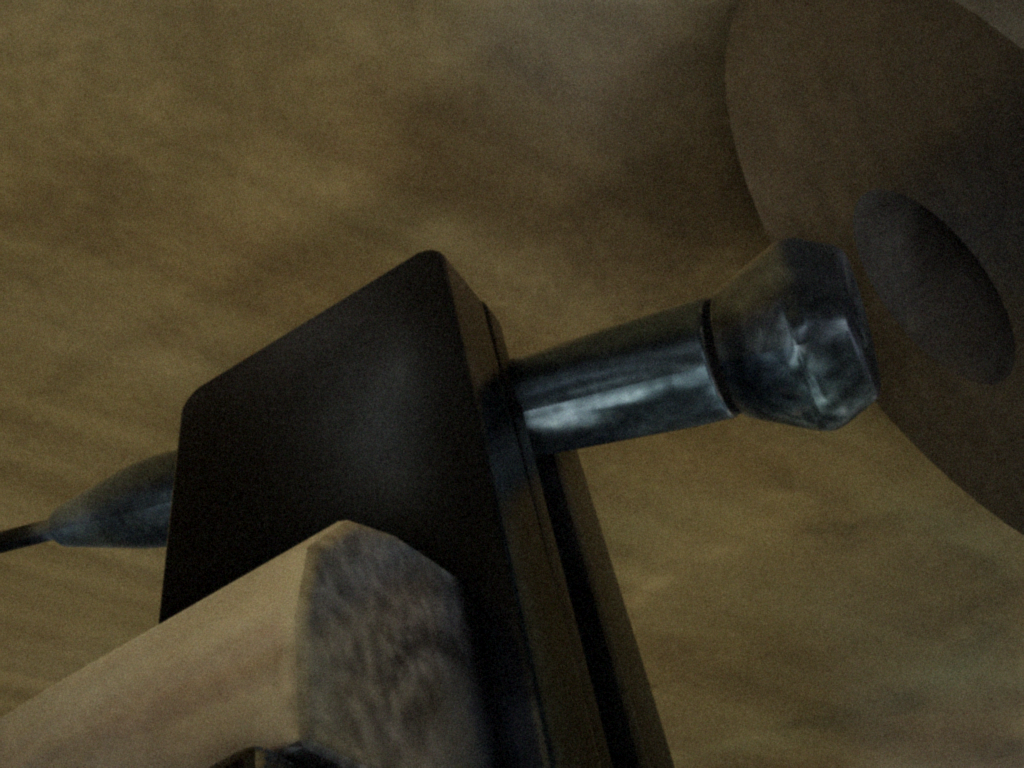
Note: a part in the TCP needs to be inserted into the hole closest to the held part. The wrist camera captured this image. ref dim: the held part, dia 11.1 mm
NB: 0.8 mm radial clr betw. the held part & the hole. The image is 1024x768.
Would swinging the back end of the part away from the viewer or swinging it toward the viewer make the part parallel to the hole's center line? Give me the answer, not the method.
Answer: Toward
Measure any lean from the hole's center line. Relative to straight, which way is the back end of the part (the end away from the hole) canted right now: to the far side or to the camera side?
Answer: Far side
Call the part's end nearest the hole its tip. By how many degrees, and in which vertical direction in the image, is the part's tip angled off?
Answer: 19° down
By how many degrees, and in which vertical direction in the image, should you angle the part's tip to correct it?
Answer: 19° up
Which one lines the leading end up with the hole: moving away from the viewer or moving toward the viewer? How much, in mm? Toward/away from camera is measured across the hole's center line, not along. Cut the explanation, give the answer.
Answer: 0.6 mm away
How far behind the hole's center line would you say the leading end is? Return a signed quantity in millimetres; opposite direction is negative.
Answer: -0.6
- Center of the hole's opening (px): [927, 288]
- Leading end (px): [864, 320]
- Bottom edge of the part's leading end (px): [888, 407]
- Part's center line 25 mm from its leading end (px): [474, 420]
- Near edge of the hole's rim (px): [976, 257]
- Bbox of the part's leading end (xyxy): [839, 232, 888, 407]
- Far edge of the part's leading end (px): [874, 328]
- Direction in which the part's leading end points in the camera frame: [0.87, -0.24, -0.43]
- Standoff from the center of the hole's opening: 4.1 mm
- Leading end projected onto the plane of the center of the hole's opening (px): [927, 279]
